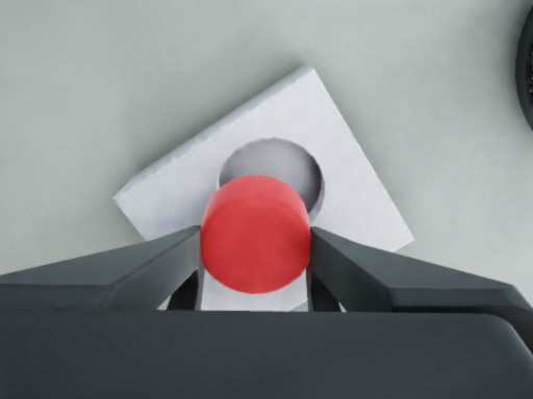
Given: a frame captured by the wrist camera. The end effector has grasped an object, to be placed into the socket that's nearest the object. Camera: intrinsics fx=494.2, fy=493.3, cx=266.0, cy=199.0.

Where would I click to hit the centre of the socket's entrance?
[270, 191]

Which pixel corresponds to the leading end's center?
[256, 223]

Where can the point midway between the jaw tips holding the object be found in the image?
[255, 247]

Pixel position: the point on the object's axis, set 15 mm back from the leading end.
[255, 249]

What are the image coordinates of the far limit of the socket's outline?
[270, 241]

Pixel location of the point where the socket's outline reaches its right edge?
[325, 190]

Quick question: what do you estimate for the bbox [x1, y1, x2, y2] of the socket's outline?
[216, 137, 324, 241]

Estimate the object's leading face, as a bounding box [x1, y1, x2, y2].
[203, 174, 308, 268]

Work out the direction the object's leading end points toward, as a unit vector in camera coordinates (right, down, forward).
[0.00, -0.40, 0.91]

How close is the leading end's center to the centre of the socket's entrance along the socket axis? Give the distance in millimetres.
11.2 mm

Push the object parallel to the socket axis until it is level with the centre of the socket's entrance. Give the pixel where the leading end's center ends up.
[256, 211]

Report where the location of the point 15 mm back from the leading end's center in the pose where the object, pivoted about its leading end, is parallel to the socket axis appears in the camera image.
[255, 243]

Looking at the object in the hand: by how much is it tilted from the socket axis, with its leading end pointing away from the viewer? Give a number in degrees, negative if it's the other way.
-6

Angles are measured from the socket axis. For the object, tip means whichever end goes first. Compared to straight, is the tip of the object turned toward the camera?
Yes

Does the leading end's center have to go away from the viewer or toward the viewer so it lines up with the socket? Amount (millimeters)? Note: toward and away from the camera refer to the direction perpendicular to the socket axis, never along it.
toward, 6.4 mm
